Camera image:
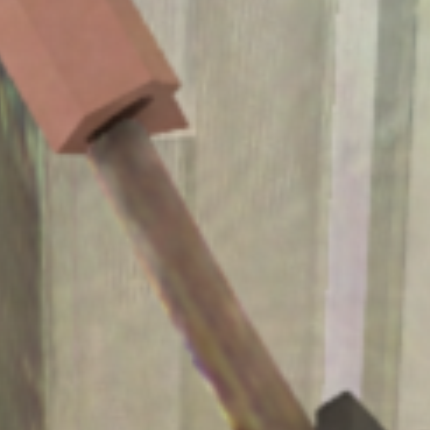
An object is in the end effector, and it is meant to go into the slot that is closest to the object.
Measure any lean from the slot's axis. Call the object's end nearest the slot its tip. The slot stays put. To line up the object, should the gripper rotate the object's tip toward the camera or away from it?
Rotate the tip 10° toward the camera.
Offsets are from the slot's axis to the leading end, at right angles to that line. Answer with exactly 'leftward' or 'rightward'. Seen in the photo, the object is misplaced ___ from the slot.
leftward
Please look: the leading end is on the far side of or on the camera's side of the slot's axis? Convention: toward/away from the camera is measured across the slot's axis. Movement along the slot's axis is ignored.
Far side
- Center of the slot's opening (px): (118, 119)
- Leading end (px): (110, 136)
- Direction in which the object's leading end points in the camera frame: [-0.48, -0.85, 0.22]
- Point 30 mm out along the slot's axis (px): (201, 262)
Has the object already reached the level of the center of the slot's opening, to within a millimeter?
Yes
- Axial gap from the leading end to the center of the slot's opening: 0.6 mm
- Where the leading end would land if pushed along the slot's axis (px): (108, 133)
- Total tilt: 10 deg
